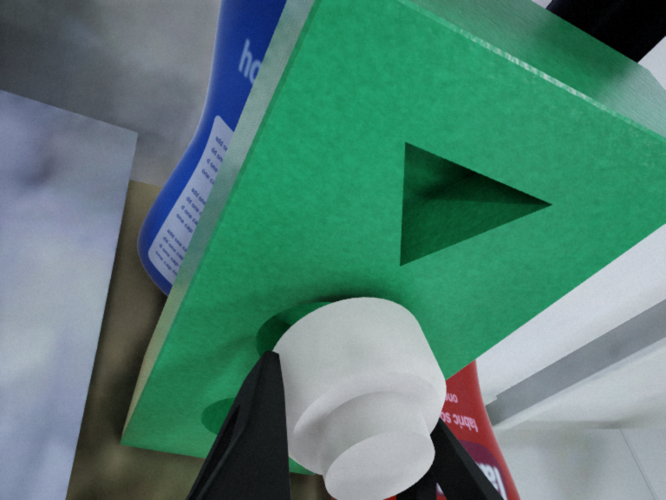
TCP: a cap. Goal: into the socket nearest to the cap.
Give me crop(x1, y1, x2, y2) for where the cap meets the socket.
crop(210, 110, 600, 500)
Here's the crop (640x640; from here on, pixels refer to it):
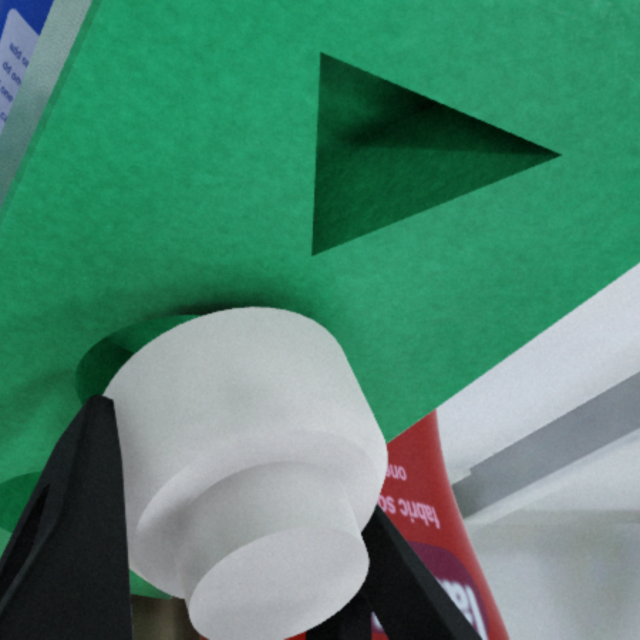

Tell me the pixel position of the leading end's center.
[224, 413]

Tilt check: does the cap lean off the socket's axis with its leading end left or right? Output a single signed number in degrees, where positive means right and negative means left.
-12

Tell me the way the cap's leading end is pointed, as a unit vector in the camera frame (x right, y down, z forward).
[-0.21, -0.56, 0.81]

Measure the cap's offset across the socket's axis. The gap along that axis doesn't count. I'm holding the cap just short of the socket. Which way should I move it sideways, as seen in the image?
Left.

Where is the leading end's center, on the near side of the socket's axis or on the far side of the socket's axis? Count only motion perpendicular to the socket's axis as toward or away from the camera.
near side

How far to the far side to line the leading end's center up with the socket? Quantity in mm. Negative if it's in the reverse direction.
14.0

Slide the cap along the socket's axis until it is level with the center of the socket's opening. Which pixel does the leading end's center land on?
[223, 346]

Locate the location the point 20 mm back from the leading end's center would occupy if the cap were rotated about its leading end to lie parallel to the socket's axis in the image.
[225, 528]

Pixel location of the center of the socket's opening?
[192, 386]

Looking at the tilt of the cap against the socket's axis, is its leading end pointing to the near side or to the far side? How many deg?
14° to the far side

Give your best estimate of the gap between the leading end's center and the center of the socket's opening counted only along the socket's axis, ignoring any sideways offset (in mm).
13.6

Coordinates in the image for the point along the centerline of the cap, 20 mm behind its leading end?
[254, 510]

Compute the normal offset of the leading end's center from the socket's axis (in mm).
15.1
